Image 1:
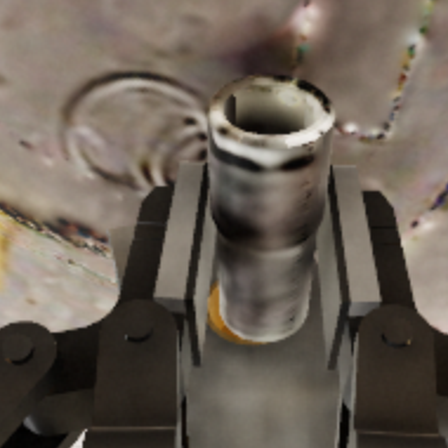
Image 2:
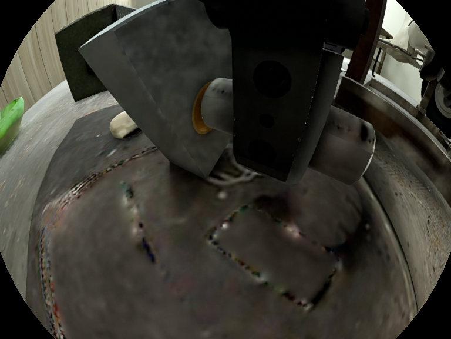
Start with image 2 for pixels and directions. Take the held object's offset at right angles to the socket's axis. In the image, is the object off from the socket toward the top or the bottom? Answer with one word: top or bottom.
top

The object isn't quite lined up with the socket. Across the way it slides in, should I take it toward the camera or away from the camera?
away

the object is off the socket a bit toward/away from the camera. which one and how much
toward, 5.0 mm

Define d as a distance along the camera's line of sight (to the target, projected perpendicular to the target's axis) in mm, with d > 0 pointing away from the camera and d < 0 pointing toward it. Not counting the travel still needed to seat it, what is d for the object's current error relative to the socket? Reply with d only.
-5.0
